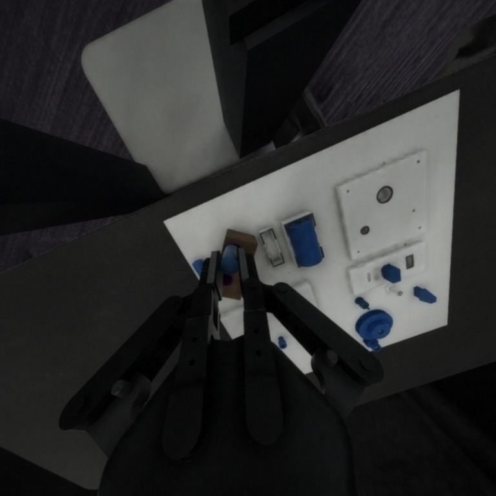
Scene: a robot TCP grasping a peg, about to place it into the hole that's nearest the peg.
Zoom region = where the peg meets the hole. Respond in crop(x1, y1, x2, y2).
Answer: crop(190, 210, 290, 310)
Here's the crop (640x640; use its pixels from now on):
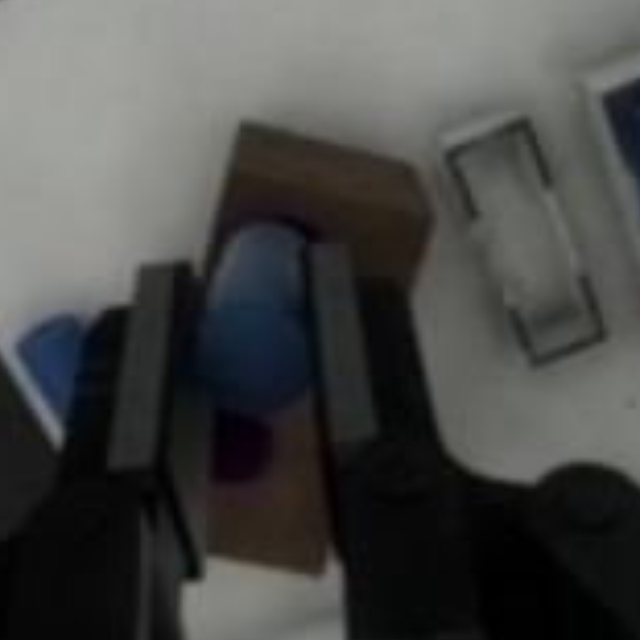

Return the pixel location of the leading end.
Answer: (268, 264)

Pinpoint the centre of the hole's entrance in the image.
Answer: (281, 260)

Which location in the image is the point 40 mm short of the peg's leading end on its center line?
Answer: (256, 337)

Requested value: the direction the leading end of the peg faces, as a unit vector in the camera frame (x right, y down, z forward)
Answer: [-0.06, -0.23, 0.97]

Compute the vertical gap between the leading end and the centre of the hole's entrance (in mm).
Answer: 4 mm

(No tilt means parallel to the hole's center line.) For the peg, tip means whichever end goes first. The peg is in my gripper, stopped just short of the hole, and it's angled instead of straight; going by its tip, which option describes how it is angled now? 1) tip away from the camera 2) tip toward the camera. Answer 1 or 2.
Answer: 1

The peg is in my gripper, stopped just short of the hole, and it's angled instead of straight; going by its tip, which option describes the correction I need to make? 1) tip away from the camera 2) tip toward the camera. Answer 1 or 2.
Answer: 2

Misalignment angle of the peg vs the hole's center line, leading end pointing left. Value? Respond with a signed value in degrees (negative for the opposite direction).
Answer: -1
